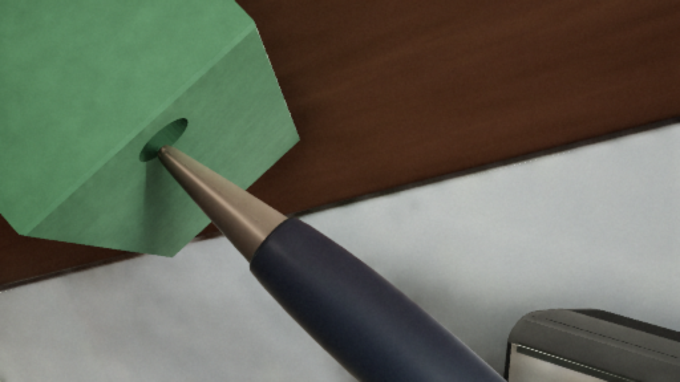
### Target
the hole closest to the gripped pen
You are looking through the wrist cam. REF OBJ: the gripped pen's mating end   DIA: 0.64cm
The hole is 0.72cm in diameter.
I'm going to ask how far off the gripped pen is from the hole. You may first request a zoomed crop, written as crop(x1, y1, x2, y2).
crop(40, 42, 380, 382)
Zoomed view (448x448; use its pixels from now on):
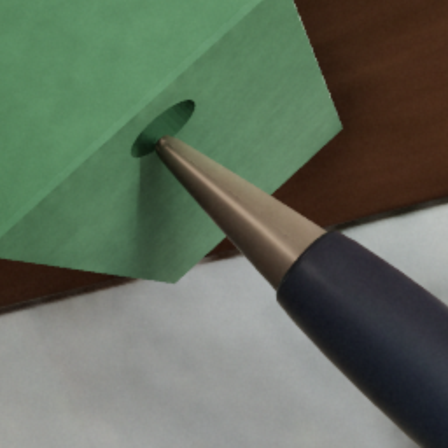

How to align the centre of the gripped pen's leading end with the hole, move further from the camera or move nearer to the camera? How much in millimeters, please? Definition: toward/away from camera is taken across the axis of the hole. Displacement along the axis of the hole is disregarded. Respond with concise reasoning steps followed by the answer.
Leading end at [158, 140], hole at [163, 129]
Gap along the axis ≈ 0.9 mm
Pushed straight in, it lands at [152, 132]
Its miss has a component of 4.7 px nearer to the camera
Scale that way ≈ 3.64 px/mm
Offset = 4.7 / 3.64 = 1.3 mm
=> 1.3 mm further

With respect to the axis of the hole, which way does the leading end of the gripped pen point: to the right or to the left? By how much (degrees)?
6° left

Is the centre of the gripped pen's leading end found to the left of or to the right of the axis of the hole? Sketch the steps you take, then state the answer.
Leading end at [158, 140], hole at [163, 129]
Gap along the axis ≈ 0.9 mm
Pushed straight in, it lands at [152, 132]
Its miss has a component of 10.9 px to the left
Scale that way ≈ 11.54 px/mm
Offset = 10.9 / 11.54 = 0.9 mm
=> left

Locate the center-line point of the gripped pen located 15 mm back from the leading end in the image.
[287, 252]

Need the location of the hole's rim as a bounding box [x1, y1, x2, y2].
[130, 99, 194, 157]

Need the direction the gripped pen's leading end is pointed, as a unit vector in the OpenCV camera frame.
[-0.76, -0.64, 0.13]

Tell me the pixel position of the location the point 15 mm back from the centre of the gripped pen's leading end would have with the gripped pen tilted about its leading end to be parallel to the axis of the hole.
[275, 266]
